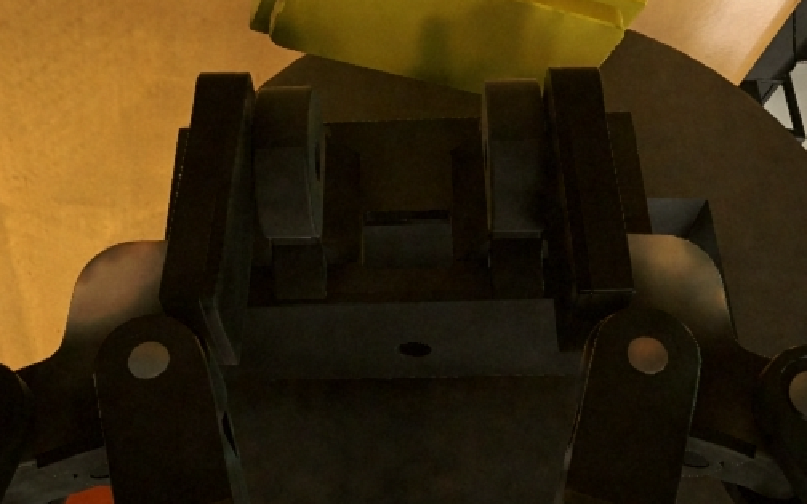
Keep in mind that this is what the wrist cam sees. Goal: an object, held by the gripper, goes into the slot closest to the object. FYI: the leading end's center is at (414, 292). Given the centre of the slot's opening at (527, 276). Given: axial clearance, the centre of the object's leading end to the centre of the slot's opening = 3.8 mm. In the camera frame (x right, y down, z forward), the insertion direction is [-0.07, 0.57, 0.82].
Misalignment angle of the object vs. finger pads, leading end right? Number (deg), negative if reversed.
1.8
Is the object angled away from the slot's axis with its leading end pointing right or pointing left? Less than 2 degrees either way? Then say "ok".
right
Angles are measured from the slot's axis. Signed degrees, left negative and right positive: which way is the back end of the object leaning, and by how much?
-5.6°
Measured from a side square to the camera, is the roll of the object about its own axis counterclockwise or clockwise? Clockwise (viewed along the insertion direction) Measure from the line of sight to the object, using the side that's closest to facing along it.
clockwise
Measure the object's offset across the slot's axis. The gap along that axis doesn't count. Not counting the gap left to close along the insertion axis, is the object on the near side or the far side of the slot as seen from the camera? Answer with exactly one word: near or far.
near
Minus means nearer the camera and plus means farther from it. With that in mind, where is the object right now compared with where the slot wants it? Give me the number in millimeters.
-10.5 mm
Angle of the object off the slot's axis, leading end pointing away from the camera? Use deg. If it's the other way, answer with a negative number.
1.5
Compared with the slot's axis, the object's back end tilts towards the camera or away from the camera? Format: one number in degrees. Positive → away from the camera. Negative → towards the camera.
-1.5
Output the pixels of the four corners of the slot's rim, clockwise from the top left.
(325, 194), (708, 199), (743, 364), (320, 364)
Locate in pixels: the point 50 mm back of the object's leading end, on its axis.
(399, 136)
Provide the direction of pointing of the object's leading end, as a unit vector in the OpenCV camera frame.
[0.03, 0.57, 0.82]
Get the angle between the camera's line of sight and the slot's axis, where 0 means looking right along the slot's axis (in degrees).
29.1 degrees
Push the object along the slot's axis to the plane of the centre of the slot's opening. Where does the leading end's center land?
(413, 301)
